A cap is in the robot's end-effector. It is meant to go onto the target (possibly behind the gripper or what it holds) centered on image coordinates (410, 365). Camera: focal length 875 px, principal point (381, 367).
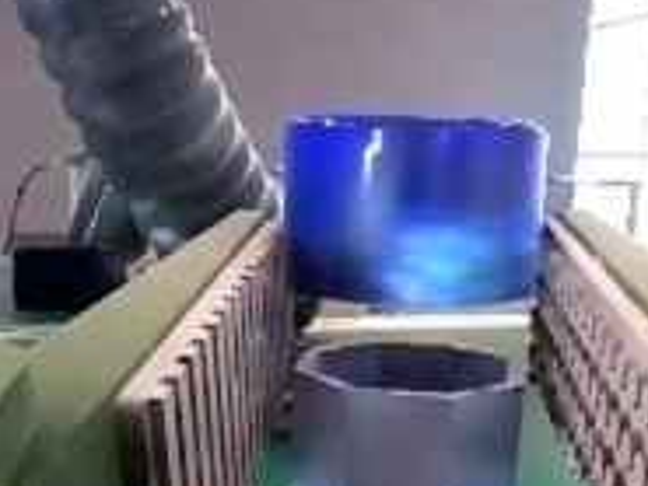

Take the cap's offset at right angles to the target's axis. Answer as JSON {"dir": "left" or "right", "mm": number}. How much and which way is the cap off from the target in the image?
{"dir": "left", "mm": 0.7}
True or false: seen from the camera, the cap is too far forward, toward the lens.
False
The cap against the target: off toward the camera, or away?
away
